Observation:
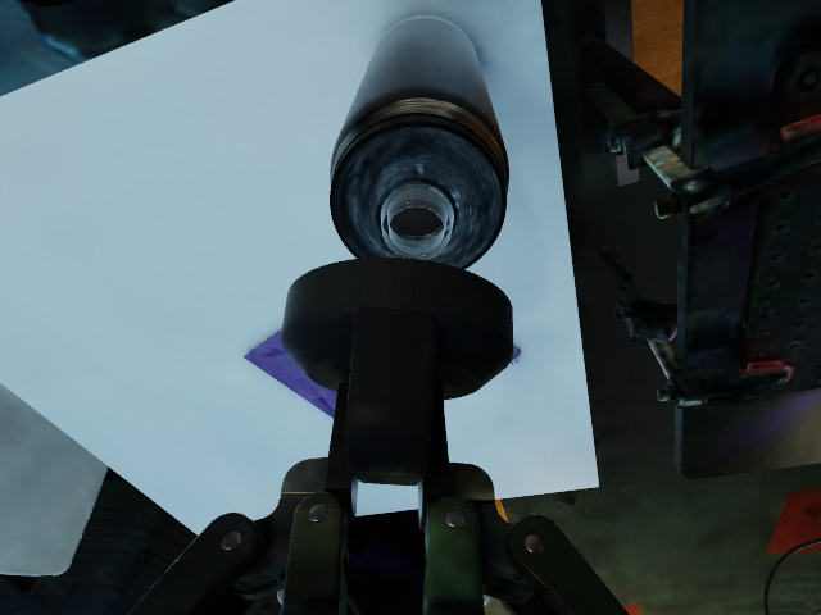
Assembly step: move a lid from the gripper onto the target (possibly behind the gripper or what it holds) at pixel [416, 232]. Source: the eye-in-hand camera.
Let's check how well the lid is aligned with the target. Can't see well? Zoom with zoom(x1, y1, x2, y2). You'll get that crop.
zoom(110, 125, 600, 615)
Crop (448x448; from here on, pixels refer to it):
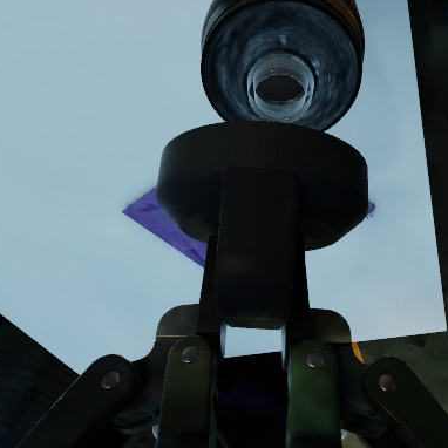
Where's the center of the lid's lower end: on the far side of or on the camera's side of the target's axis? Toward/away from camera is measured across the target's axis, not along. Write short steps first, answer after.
Leading end at [264, 171], target at [279, 97]
Gap along the axis ≈ 44.0 mm
Pushed straight on, it lands at [269, 108]
Its miss has a component of 11.4 px away from the camera
Scale that way ≈ 1.92 px/mm
Offset = 11.4 / 1.92 = 5.9 mm
So: far side
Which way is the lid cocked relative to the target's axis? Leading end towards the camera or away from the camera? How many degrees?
26 degrees towards
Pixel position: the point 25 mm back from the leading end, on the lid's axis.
[260, 237]
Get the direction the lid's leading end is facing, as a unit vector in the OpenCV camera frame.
[0.05, -0.91, 0.41]
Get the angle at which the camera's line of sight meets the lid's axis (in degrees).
66
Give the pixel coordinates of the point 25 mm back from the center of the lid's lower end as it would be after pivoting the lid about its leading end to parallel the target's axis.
[260, 220]
